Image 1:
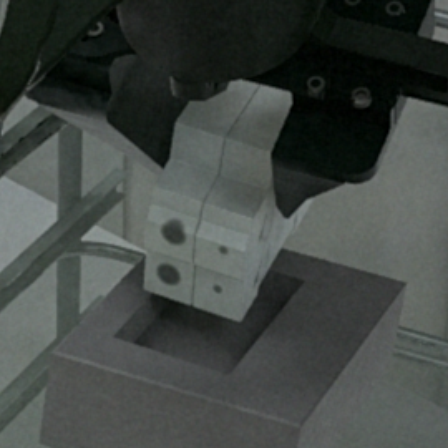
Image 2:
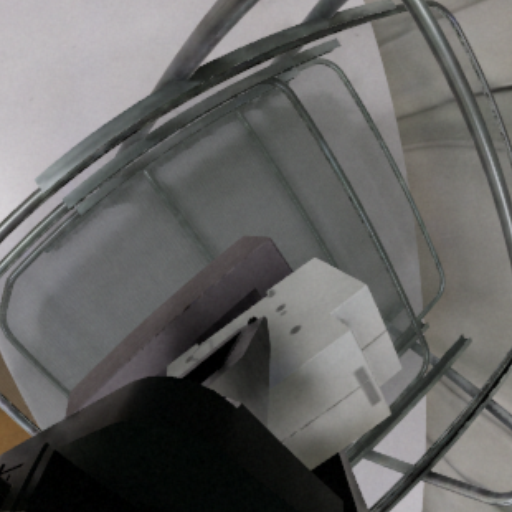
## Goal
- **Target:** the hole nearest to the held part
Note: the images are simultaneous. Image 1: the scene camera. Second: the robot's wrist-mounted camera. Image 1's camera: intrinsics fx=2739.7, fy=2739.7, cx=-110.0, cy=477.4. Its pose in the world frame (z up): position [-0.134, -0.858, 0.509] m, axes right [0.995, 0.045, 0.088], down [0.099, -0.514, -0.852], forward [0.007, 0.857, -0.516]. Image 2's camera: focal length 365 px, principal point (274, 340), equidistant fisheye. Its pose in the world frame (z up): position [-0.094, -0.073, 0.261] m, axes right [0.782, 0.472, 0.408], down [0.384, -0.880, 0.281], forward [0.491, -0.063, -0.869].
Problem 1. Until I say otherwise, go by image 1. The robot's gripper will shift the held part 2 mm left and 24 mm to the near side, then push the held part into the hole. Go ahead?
Not yet. Tilt the held part's tail end 4 degrees right and 14 degrees to the far side, pivoting on its leading end. Then make that move, and push it straight in.

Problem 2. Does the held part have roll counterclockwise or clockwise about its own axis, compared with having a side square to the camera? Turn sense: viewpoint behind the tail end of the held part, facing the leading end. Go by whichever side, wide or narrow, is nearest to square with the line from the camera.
Clockwise

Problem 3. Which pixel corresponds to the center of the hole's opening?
(211, 307)

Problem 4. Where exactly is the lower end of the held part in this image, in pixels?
(230, 243)

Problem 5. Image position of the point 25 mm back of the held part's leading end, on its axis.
(236, 179)

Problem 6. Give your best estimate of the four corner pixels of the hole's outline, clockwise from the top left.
(195, 246), (307, 277), (229, 374), (109, 339)

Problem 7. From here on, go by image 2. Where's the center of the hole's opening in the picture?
(212, 383)

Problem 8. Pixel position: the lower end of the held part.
(261, 344)

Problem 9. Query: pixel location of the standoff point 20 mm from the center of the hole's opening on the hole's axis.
(226, 405)

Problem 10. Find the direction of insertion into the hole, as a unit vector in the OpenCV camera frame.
[-0.41, -0.28, 0.87]

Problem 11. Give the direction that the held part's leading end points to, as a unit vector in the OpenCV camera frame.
[-0.22, -0.44, 0.87]

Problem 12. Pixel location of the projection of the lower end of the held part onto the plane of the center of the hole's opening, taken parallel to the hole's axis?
(250, 336)

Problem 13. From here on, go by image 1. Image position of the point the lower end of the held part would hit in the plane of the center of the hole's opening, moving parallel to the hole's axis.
(225, 274)
